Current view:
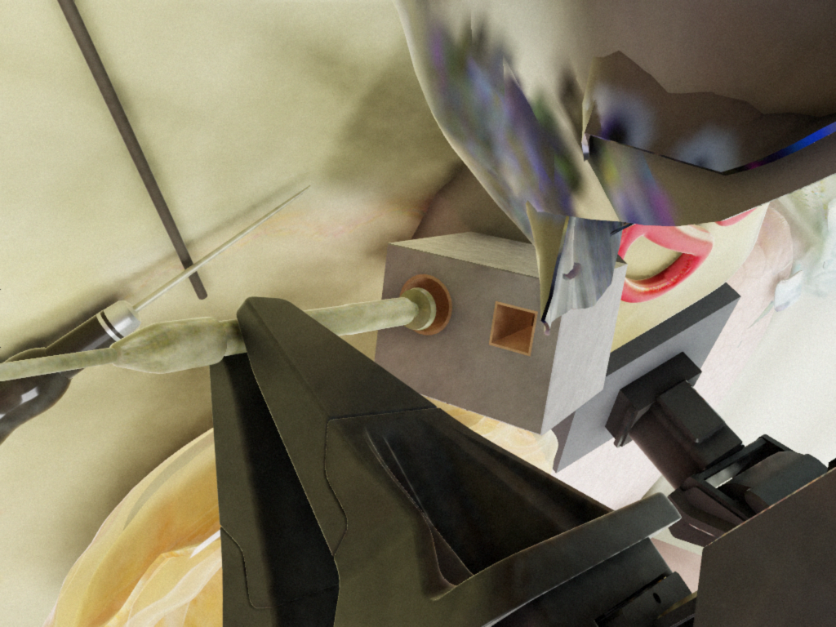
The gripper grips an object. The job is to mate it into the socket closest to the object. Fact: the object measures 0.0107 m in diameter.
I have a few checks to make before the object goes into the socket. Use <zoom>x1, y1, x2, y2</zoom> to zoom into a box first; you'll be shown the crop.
<zoom>320, 240, 500, 420</zoom>
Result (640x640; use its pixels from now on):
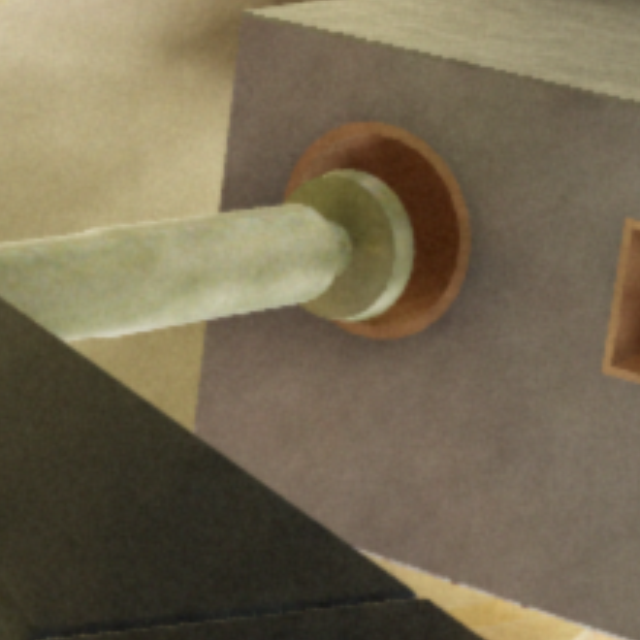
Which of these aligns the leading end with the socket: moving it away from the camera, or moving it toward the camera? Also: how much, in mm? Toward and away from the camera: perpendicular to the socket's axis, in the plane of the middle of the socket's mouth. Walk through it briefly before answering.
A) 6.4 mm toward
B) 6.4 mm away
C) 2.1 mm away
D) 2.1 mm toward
Leading end at (362, 243), socket at (374, 231)
Gap along the axis ≈ 5.3 mm
Pushed straight in, it lands at (399, 232)
Its miss has a component of 24.2 px toward the camera
Scale that way ≈ 11.64 px/mm
Offset = 24.2 / 11.64 = 2.1 mm
Answer: C
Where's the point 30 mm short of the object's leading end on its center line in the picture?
(106, 282)
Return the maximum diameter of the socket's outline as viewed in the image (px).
196 px
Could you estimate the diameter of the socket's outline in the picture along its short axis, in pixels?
165 px
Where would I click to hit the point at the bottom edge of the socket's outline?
(401, 325)
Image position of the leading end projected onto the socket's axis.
(336, 241)
